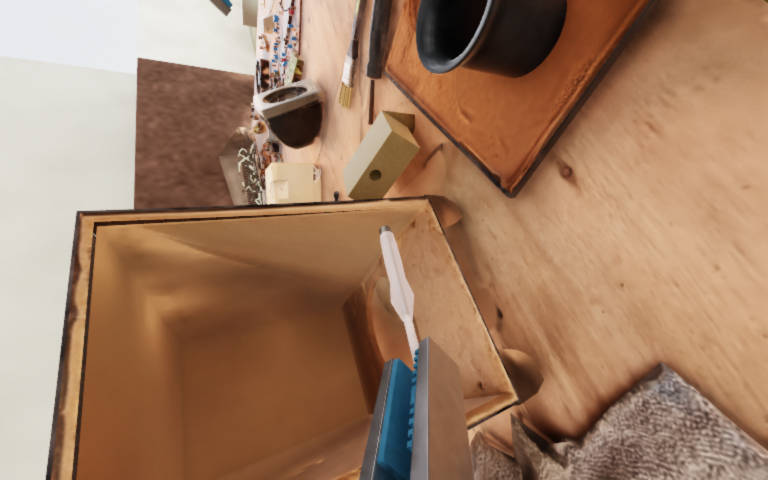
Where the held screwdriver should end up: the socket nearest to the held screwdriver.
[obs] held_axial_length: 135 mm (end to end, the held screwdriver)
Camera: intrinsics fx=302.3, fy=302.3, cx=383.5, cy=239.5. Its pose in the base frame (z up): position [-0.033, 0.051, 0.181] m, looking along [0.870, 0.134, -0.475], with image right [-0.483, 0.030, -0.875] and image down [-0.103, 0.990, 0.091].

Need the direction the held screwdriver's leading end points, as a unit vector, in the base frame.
[0.79, -0.55, -0.27]

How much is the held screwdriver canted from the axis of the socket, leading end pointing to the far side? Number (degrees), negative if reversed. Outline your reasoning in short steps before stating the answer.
If it were straight, the held screwdriver would be seen about 42° from end-on
It's seen about 40° from end-on
Its tail end leans 42 - 40 = 2° to the near side, so its leading end points to the far side
Answer: 2

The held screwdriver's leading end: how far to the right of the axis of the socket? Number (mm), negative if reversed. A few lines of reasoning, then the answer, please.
Leading end at (384, 229), socket at (375, 175)
Gap along the axis ≈ 74.0 mm
Pushed straight in, it lands at (369, 177)
Its miss has a component of 6.4 px left
Scale that way ≈ 1.11 px/mm
Offset = 6.4 / 1.11 = 5.8 mm
Answer: -5.8

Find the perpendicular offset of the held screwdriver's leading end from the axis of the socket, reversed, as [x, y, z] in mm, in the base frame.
[-2.6, -1.5, -5.0]

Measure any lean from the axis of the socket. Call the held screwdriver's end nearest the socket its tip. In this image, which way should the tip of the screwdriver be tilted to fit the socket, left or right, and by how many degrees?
Left, 2 degrees

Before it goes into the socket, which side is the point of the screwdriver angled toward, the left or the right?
It's angled toward the right.

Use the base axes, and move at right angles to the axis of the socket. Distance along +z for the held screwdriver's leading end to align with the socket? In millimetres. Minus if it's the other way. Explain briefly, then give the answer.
Move right ≈ 5.8 mm, along [-0.45, -0.27, -0.85]
Move to the far side ≈ 0.1 mm, along [0.42, 0.78, -0.47]
z: 5.8 × -0.85 + 0.1 × -0.47 = -5.0 mm
Answer: -5.0
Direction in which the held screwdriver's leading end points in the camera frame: [-0.16, -0.65, 0.74]
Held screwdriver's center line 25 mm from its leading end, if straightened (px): (392, 253)
